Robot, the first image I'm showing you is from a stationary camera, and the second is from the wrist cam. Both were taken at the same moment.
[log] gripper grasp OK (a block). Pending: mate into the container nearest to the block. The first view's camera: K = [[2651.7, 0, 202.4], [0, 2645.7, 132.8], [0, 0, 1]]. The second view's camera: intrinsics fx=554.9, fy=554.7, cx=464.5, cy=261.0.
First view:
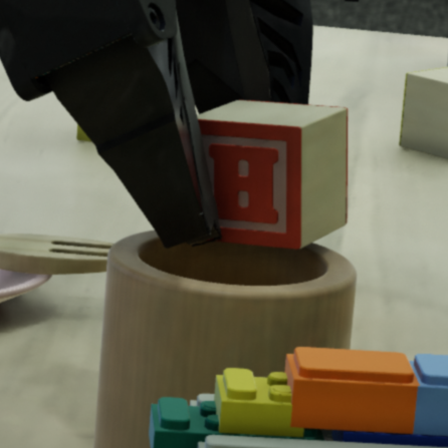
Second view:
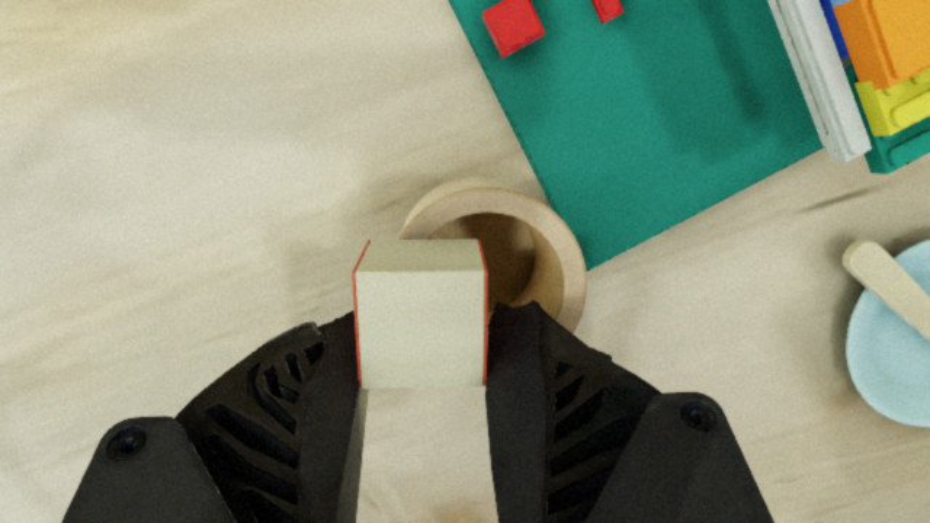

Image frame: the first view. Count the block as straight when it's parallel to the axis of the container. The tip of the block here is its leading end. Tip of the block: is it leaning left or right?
Right.
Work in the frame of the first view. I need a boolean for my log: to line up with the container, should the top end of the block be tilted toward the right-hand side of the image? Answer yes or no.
yes
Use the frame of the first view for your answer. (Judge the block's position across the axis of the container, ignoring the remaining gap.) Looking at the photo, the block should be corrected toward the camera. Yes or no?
Yes
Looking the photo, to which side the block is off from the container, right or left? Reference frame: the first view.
Right
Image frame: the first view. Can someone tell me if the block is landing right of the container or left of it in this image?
It's landing right of it.
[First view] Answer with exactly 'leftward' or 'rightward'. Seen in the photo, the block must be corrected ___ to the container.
leftward
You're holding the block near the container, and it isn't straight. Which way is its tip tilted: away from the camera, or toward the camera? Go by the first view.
toward
